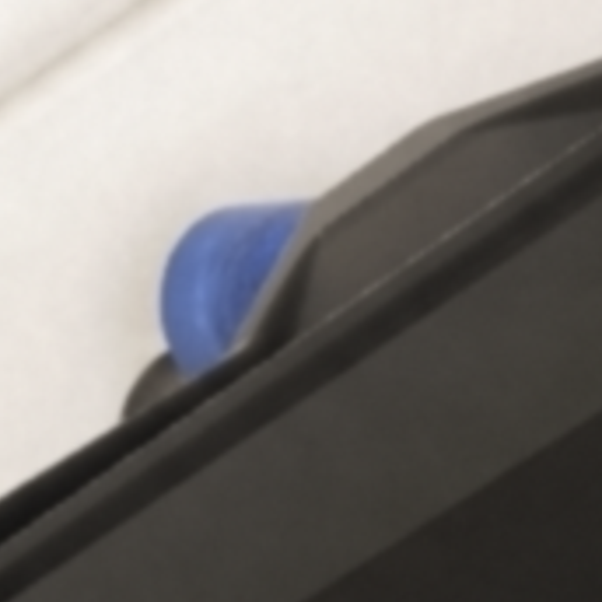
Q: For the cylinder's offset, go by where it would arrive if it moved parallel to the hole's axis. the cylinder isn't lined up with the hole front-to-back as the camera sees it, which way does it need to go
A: back, away from the camera
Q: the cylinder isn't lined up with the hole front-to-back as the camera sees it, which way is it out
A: forward, toward the camera
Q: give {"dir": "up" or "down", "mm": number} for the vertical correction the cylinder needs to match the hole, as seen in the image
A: {"dir": "down", "mm": 11.0}
